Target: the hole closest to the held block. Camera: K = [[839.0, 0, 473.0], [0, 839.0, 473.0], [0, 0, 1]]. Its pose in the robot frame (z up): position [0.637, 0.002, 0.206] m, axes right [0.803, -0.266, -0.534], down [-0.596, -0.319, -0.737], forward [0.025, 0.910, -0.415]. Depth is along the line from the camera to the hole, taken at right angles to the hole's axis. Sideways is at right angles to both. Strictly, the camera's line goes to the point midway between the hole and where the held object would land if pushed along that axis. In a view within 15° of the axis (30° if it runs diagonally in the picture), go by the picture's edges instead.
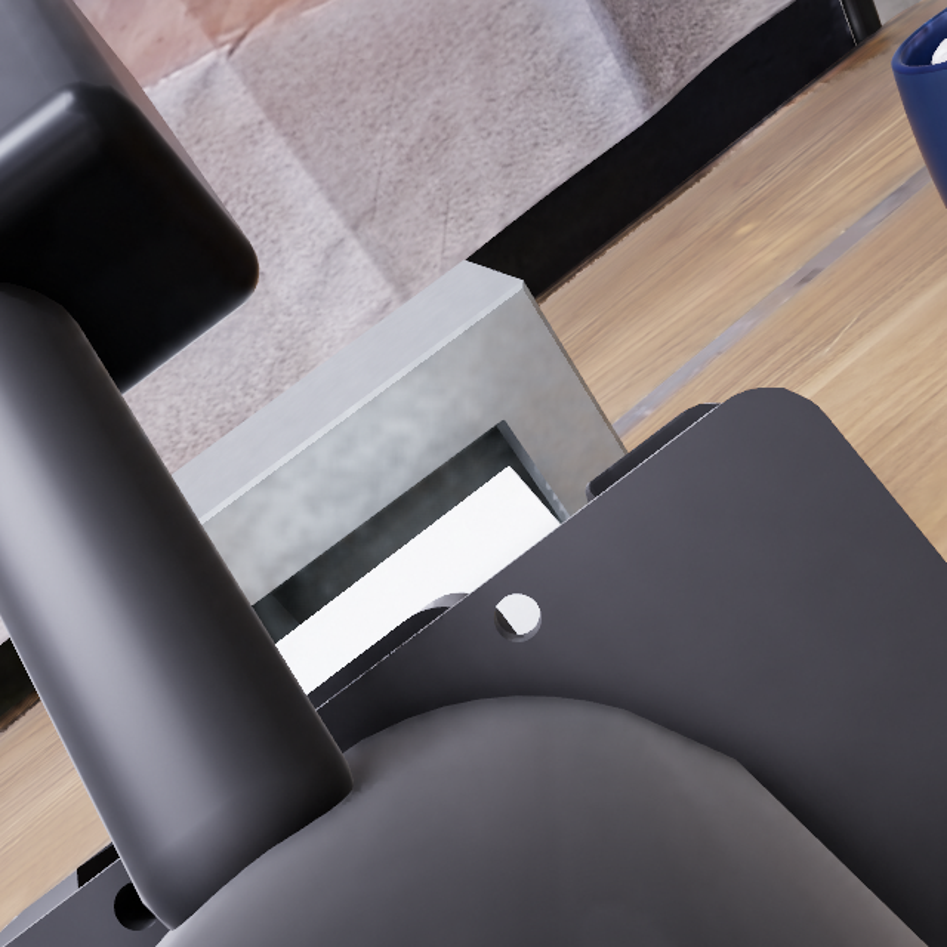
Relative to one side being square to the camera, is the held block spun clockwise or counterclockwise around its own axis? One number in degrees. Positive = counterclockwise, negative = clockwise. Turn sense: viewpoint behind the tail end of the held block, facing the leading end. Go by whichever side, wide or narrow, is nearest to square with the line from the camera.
+11.5
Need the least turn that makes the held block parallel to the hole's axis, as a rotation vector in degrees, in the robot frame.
[-6, 0, 1]
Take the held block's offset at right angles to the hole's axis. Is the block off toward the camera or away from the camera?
away from the camera
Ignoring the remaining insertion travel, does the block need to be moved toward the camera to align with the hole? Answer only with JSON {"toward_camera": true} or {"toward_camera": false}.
{"toward_camera": true}
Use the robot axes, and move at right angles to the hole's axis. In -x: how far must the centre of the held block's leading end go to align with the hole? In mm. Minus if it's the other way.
-2.0
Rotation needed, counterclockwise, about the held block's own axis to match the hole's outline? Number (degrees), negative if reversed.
-1.4
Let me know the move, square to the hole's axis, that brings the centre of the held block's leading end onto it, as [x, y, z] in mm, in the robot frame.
[2.0, 0.0, 3.1]
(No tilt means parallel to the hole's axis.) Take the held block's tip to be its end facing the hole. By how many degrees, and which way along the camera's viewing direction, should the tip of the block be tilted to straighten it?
6.0° away from the camera
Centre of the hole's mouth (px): (463, 624)
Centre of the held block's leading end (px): (469, 649)
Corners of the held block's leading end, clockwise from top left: (264, 651), (509, 464), (641, 647), (436, 804)
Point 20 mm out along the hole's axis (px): (487, 670)
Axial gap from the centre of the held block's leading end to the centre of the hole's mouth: 5.1 mm
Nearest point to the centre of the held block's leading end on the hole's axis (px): (469, 635)
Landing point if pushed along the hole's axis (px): (463, 638)
